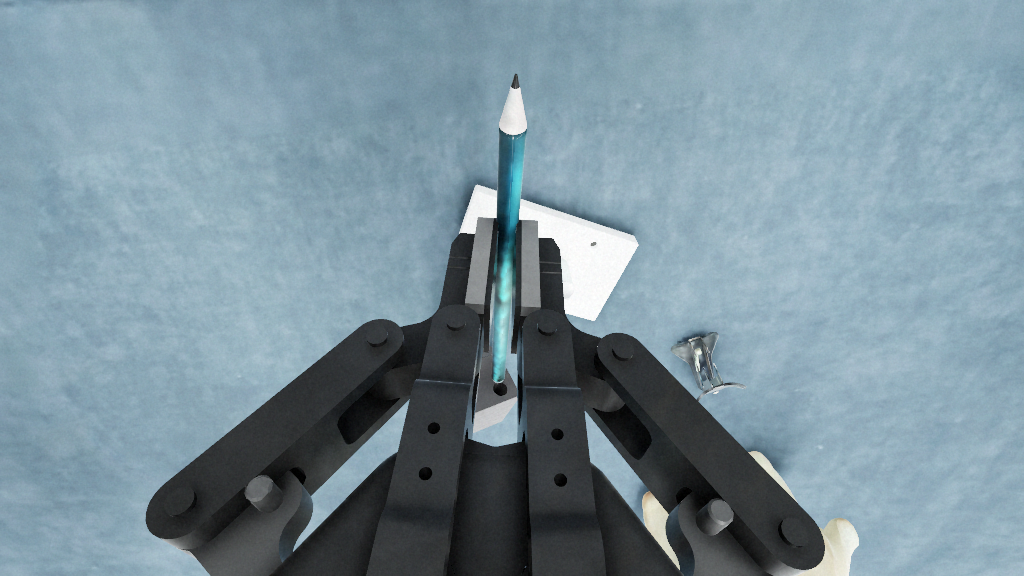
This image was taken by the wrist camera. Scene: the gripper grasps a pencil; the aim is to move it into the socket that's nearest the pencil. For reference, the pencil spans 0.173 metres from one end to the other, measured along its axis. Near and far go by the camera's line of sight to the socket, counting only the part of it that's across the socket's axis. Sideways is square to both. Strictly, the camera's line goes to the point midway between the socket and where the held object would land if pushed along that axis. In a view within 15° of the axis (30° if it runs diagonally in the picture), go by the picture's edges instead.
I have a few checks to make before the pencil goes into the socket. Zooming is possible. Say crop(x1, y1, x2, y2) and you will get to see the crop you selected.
crop(450, 330, 550, 430)
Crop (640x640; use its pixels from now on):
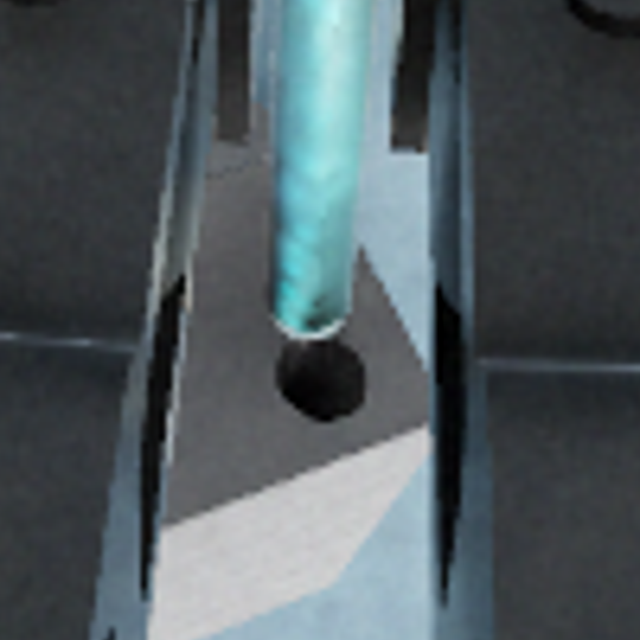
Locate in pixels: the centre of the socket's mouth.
(321, 376)
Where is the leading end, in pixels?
(307, 305)
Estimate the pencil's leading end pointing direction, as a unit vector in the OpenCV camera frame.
[-0.05, 0.54, 0.84]
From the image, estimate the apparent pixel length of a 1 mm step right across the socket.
12.1
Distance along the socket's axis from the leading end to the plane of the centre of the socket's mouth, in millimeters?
7.1 mm
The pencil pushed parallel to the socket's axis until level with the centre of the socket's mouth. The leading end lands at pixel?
(284, 343)
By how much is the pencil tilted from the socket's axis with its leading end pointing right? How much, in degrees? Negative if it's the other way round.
10.3
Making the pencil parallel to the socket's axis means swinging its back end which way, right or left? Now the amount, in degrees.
Right, 10.3°
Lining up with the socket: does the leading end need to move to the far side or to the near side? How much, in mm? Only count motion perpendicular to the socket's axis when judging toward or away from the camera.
Near side, 0.7 mm
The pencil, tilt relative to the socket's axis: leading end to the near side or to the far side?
Far side
